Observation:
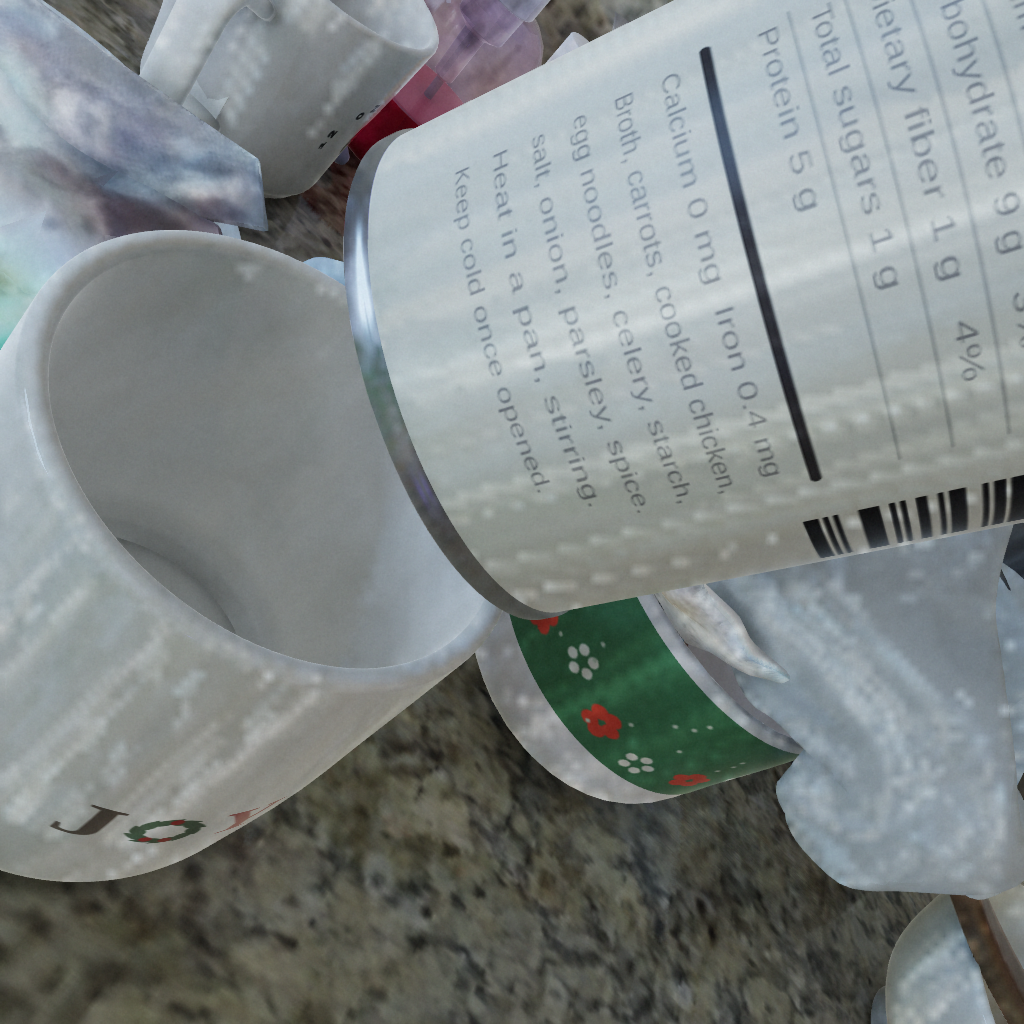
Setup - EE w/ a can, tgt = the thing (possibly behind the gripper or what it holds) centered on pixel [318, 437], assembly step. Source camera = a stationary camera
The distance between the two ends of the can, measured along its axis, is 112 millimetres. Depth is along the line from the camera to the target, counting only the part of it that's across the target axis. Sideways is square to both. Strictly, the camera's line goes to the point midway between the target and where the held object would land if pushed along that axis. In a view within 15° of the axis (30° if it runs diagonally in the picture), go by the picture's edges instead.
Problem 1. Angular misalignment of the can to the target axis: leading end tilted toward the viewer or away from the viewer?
toward
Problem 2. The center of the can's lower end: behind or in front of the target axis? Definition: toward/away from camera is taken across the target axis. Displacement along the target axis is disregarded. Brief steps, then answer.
Leading end at (493, 381), target at (318, 437)
Gap along the axis ≈ 28.2 mm
Pushed straight in, it lands at (390, 476)
Its miss has a component of 22.6 px away from the viewer
Scale that way ≈ 3.78 px/mm
Offset = 22.6 / 3.78 = 6.0 mm
Final answer: behind
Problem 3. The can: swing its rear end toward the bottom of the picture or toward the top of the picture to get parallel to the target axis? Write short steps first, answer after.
Leading end at (493, 381)
50 mm back along its center line: (828, 271)
If it were straight, that would be at (758, 137)
The difference has a component of 150.8 px toward the bottom of the picture
At about 7.86 px/mm, that's 150.8 / 7.86 = 19.2 mm
Its rear end leans asin(19.2 / 50) = 23° that way, so its leading end points toward the top of the picture
Final answer: up
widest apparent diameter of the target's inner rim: 523 px
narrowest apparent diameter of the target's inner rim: 343 px
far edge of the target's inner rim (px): (417, 351)
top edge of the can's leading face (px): (389, 136)
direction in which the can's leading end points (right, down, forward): [-0.89, 0.22, 0.40]
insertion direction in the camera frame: [-0.65, 0.50, 0.56]
